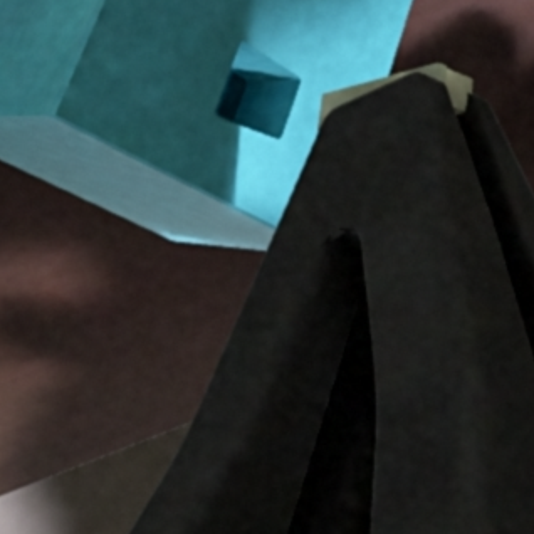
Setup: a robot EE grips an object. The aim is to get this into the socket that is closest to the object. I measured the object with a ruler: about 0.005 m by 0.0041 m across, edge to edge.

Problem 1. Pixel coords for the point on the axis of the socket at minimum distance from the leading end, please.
(356, 91)

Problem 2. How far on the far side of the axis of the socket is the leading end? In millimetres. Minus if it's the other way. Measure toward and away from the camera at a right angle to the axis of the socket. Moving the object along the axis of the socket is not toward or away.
-2.8

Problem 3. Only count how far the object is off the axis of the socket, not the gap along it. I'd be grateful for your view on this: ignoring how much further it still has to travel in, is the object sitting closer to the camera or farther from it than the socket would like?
closer

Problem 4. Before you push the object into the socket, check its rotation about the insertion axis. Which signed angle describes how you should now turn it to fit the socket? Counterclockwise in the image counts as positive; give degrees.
-8°

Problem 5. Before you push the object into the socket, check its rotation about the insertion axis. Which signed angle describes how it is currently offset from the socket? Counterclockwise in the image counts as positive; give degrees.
+8°

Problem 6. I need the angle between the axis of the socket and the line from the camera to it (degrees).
37

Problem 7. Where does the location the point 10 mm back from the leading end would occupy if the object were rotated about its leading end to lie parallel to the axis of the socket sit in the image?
(402, 118)

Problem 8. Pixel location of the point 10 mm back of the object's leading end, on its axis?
(401, 103)

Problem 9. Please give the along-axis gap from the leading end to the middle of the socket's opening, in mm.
16.9

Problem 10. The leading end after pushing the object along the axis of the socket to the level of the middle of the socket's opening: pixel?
(240, 120)

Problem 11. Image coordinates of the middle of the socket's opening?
(259, 94)

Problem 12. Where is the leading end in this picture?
(336, 119)

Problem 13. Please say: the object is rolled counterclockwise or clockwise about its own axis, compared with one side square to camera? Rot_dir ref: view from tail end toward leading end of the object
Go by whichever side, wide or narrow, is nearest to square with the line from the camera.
clockwise
